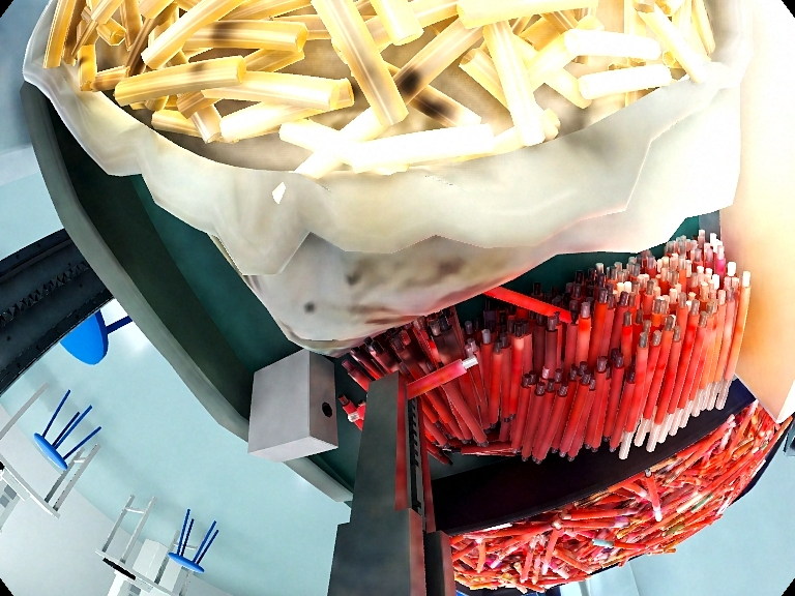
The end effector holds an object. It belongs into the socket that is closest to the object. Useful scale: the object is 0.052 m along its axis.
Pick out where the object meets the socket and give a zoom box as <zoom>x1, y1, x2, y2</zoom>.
<zoom>280, 380, 390, 490</zoom>
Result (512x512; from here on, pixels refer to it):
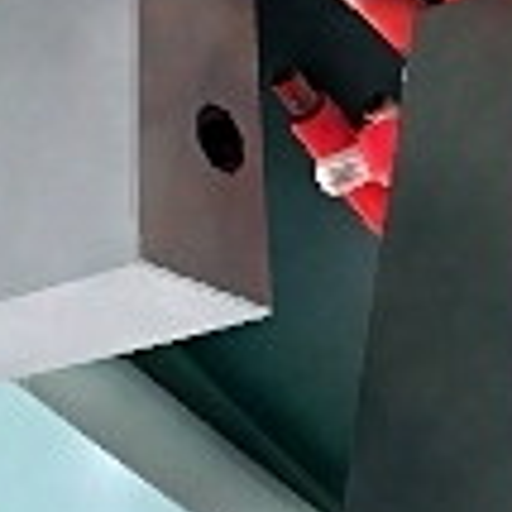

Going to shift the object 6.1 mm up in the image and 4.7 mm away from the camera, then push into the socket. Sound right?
No. Swing the object's tail end 4° down in the image and 4° toward the camera, pivoting on its leading end. Then make that move, and guide it straight in.

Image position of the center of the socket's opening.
[220, 138]

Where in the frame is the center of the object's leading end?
[322, 180]

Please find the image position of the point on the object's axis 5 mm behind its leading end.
[373, 158]

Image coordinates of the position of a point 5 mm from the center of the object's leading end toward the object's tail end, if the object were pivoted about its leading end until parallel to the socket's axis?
[373, 163]

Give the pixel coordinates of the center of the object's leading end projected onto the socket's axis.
[324, 101]

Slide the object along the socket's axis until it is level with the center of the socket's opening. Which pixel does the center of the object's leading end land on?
[215, 214]

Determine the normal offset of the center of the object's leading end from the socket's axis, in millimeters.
7.7 mm
